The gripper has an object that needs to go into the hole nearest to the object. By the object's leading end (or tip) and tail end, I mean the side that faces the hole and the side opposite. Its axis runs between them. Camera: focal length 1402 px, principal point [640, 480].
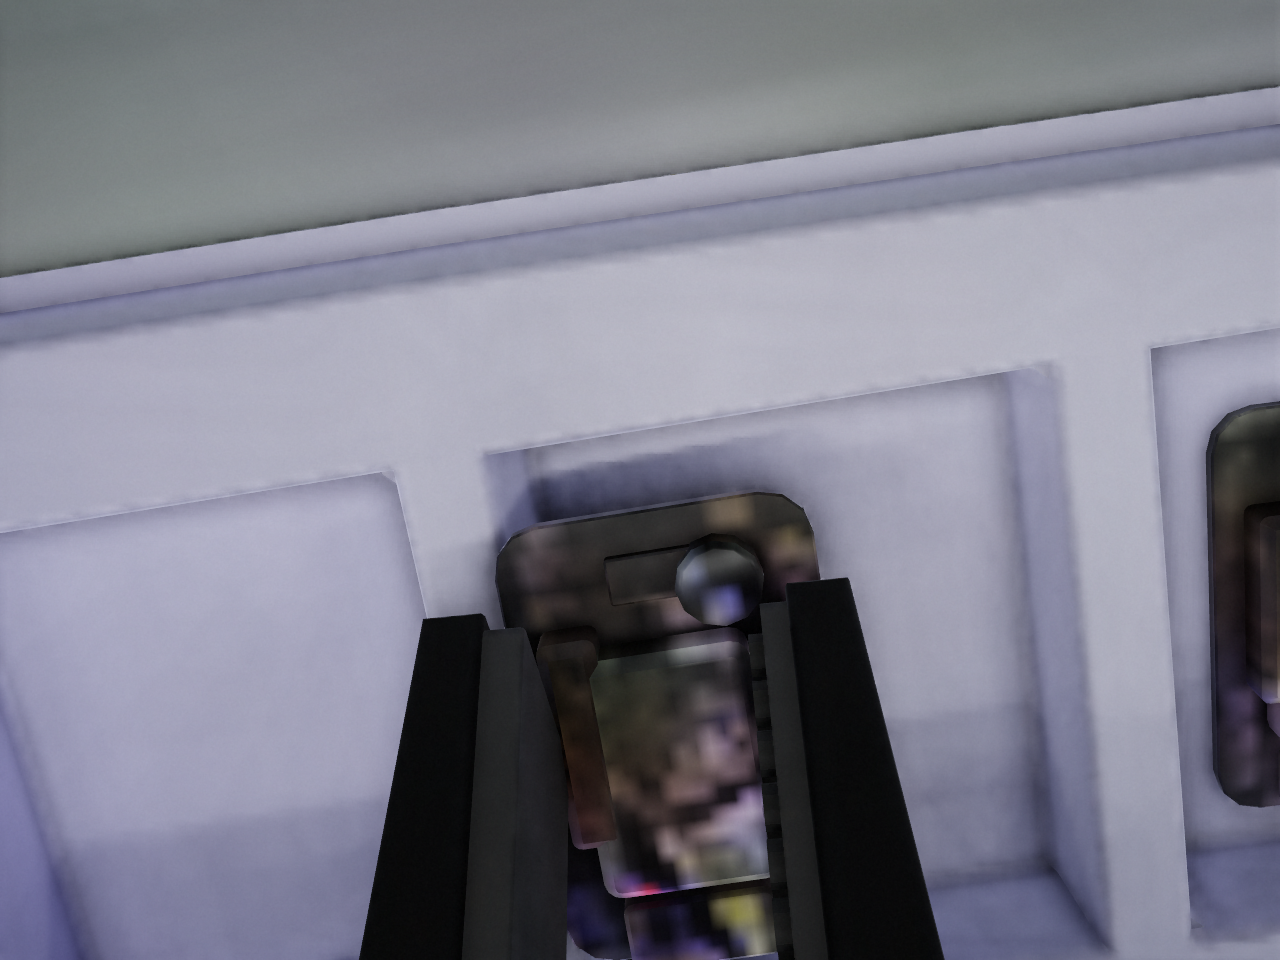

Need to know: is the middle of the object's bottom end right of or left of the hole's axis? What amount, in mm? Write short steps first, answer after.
Leading end at [684, 730], hole at [811, 717]
Gap along the axis ≈ 2.4 mm
Pushed straight in, it lands at [684, 717]
Its miss has a component of 126.5 px left
Scale that way ≈ 11.62 px/mm
Offset = 126.5 / 11.62 = 10.9 mm
Answer: 10.9 mm left

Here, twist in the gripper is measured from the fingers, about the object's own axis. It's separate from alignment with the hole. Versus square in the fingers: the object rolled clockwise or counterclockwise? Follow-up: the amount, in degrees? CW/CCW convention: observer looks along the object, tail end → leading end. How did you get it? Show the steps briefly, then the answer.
Across its leading end, its midline runs from [532, 752] to [838, 707]
Square in the fingers, that would run from [531, 745] to [839, 714]
So it's rolled about 3° counterclockwise
Answer: 3 deg counterclockwise

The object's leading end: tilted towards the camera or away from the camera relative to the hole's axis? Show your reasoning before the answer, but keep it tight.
Leading end at [684, 730]
10 mm back along its center line: [685, 781]
If it were straight, that would be at [686, 788]
The difference has a component of 6.2 px towards the camera
At about 11.6 px/mm, that's 6.2 / 11.6 = 0.5 mm
Its tail end leans asin(0.5 / 10) = 3° that way, so its leading end points away from the camera
Answer: Away
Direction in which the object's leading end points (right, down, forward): [0.03, -0.23, 0.97]
